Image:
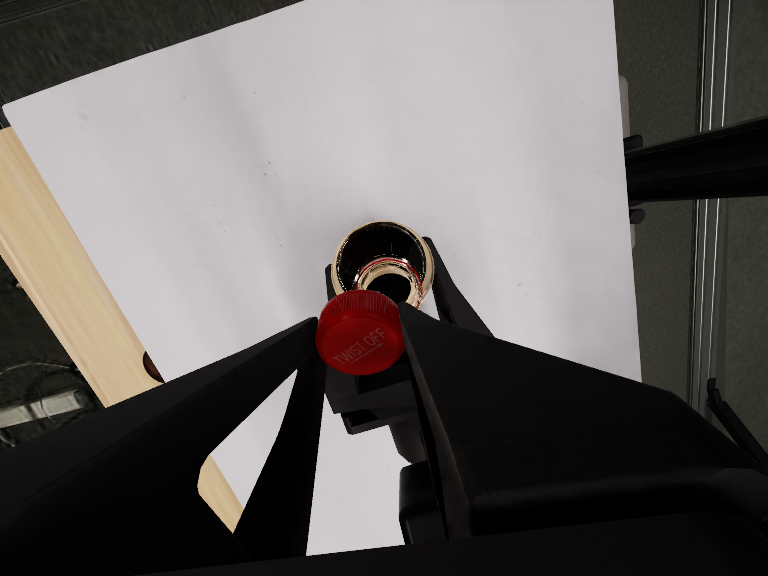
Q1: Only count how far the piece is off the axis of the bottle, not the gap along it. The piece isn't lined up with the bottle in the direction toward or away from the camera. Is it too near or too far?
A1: Too far

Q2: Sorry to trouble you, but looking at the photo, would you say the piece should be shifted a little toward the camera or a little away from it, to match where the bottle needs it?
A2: toward

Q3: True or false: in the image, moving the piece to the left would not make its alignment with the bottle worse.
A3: False

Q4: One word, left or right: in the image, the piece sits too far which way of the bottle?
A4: left

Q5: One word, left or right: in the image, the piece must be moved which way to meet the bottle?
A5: right

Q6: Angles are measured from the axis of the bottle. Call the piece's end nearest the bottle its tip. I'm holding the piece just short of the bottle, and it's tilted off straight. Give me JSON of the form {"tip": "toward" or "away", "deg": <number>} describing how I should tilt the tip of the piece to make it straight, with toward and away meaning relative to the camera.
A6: {"tip": "away", "deg": 19}

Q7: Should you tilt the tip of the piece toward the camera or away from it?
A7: away

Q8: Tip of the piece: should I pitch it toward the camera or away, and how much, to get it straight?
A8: Away, 19°
